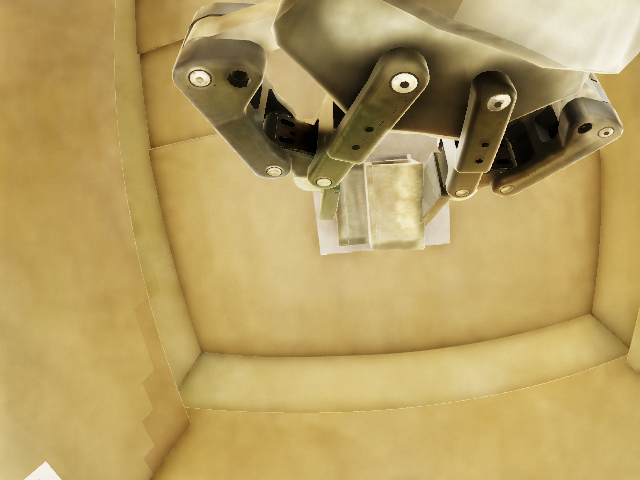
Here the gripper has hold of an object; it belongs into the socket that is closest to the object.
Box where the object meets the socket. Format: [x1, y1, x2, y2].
[280, 120, 440, 280]
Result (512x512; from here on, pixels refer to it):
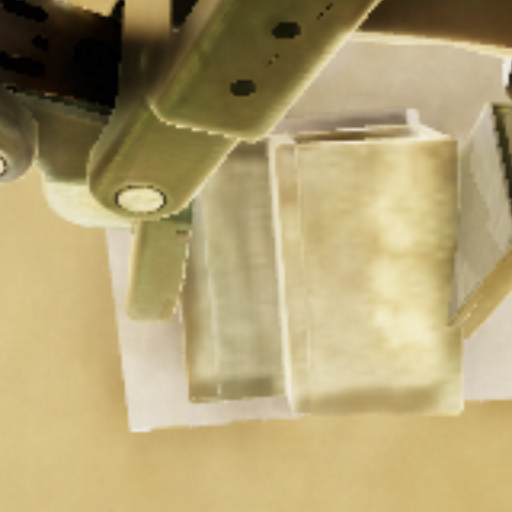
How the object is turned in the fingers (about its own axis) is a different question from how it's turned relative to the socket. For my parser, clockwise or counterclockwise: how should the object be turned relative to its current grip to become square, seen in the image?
clockwise
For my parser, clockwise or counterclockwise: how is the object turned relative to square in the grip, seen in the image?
counterclockwise
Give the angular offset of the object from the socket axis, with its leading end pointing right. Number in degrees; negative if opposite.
-5.5
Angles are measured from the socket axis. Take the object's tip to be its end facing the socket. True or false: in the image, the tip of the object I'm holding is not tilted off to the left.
False
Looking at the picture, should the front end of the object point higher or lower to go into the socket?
lower
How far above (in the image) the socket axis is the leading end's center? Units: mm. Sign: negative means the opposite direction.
-1
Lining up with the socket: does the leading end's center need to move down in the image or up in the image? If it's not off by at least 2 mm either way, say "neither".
neither
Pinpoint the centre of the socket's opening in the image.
(308, 240)
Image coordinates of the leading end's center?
(304, 262)
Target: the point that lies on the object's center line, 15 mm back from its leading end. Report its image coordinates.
(320, 287)
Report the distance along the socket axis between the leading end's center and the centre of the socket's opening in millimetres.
Unclear from nearly end-on: probably 5 to 25 mm. A side view would help.
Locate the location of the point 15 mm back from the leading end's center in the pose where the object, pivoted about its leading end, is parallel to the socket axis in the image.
(311, 280)
